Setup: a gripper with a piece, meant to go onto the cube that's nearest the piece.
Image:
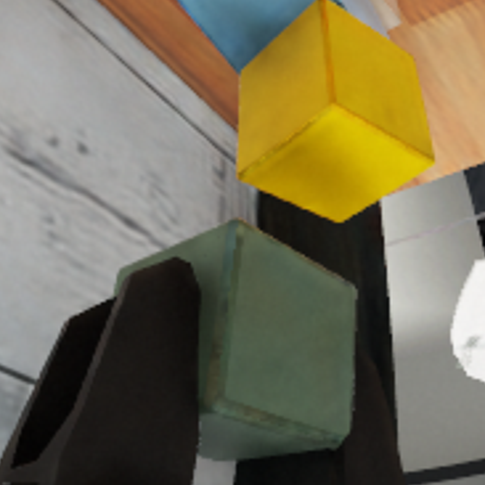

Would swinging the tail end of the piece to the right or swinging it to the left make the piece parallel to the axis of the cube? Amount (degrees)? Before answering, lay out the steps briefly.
Leading end at (235, 275)
20 mm back along its center line: (222, 388)
If it were straight, that would be at (232, 389)
The difference has a component of 9.8 px to the left
At about 6.45 px/mm, that's 9.8 / 6.45 = 1.5 mm
Its tail end leans asin(1.5 / 20) = 4° that way, so its leading end points to the right
Answer: Right, 4°
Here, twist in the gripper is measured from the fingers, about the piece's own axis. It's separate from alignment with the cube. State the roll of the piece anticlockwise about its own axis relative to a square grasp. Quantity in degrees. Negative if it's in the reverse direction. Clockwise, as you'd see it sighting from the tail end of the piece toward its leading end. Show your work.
Across its leading end, its midline runs from (170, 241) to (292, 304)
Square in the fingers, that would run from (164, 244) to (299, 302)
So it's rolled about 6° clockwise
Answer: -6
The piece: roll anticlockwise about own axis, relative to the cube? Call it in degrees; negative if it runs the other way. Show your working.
Across its leading end, its midline runs from (170, 241) to (292, 304)
Matched to the cube, that would run from (162, 245) to (300, 301)
So it's rolled about 8° clockwise
Answer: -8
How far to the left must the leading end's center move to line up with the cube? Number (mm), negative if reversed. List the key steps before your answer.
Leading end at (235, 275), cube at (336, 173)
Gap along the axis ≈ 22.3 mm
Pushed straight on, it lands at (239, 169)
Its miss has a component of 97.8 px to the left
Scale that way ≈ 5.3 px/mm
Offset = 97.8 / 5.3 = 18.5 mm
Answer: -18.5
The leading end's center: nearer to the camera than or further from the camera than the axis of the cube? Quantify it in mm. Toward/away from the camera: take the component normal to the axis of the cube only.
Nearer, 2.3 mm
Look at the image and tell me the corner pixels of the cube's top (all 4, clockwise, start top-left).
(233, 181), (332, 103), (440, 164), (339, 227)
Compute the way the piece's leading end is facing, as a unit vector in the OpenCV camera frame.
[0.12, -0.76, 0.64]
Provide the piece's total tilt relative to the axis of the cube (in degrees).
4°
